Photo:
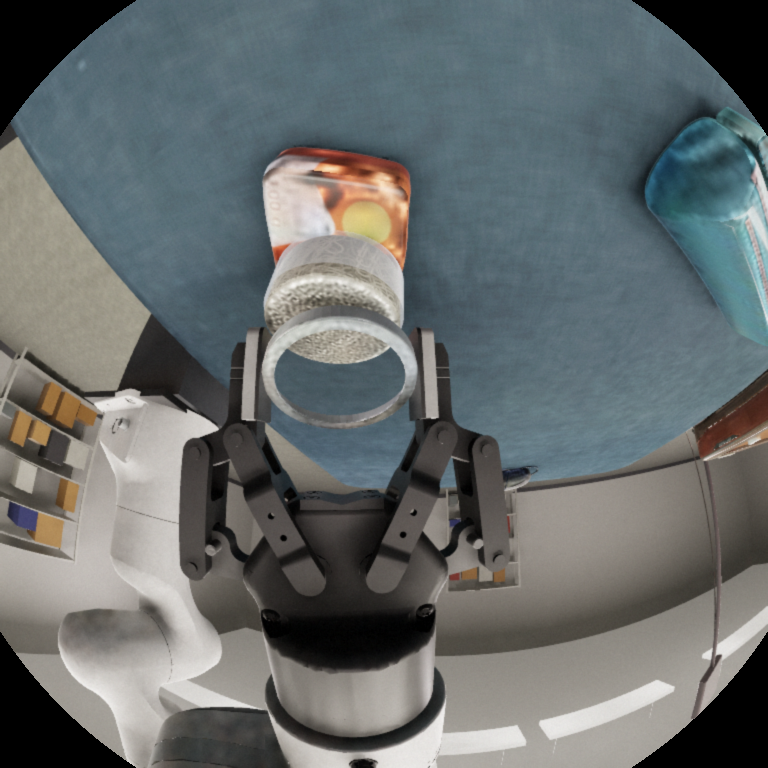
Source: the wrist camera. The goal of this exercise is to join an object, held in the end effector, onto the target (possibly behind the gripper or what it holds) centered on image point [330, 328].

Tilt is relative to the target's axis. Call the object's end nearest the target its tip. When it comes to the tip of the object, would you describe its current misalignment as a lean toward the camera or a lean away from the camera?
Away

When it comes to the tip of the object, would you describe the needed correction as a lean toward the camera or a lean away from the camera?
Toward

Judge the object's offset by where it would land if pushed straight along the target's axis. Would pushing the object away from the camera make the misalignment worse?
Yes

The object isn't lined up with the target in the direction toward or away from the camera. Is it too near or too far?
Too far

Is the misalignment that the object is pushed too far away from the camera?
Yes

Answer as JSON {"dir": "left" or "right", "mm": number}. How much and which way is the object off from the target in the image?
{"dir": "right", "mm": 6}

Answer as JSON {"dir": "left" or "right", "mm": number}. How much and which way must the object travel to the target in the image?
{"dir": "left", "mm": 6}

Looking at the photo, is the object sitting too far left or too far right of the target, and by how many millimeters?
Too far right, 6 mm

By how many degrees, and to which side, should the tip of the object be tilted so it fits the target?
4° to the right

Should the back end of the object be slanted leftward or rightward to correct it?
It should be slanted leftward.
